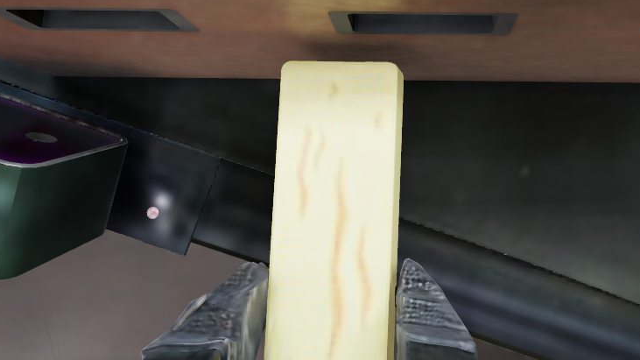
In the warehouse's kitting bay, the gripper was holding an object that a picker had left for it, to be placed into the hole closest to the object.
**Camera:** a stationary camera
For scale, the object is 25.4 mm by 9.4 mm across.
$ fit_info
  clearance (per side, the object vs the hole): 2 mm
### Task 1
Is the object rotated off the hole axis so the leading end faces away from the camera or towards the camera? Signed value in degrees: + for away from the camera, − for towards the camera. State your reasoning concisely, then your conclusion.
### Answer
If it were straight, the object would be seen about 78° from end-on
It's seen about 79° from end-on
Its back end leans 79 - 78 = 1° away from the camera, so its leading end points towards the camera
So: -1
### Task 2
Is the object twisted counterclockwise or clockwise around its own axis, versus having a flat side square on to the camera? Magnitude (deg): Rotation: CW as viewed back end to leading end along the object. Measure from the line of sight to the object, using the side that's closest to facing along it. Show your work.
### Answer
Across its leading end, its midline runs from [287, 64] to [401, 65]
Square to the camera, that would run from [285, 61] to [401, 68]
So it's rolled about 13° counterclockwise
So: counterclockwise, 13°
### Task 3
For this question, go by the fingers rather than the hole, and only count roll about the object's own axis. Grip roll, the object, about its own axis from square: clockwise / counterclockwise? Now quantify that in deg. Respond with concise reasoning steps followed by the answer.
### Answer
Across its leading end, its midline runs from [287, 64] to [401, 65]
Square in the fingers, that would run from [285, 62] to [401, 67]
So it's rolled about 8° counterclockwise
So: counterclockwise, 8°
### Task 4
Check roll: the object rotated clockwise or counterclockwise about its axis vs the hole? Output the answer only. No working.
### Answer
counterclockwise
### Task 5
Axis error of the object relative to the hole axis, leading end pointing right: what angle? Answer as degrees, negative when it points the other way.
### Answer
1
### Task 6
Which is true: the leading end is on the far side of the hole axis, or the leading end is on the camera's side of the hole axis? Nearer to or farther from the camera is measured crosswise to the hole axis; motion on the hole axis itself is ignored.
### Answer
far side
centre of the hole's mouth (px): [423, 24]
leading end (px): [344, 65]
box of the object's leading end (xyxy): [281, 60, 404, 69]
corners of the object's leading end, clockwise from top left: [281, 60], [398, 61], [404, 69], [293, 68]
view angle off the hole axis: 74°
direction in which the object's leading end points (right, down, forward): [0.03, -0.99, 0.13]
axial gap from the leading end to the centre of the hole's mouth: 5.8 mm
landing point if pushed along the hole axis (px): [344, 38]
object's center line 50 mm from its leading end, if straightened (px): [337, 302]
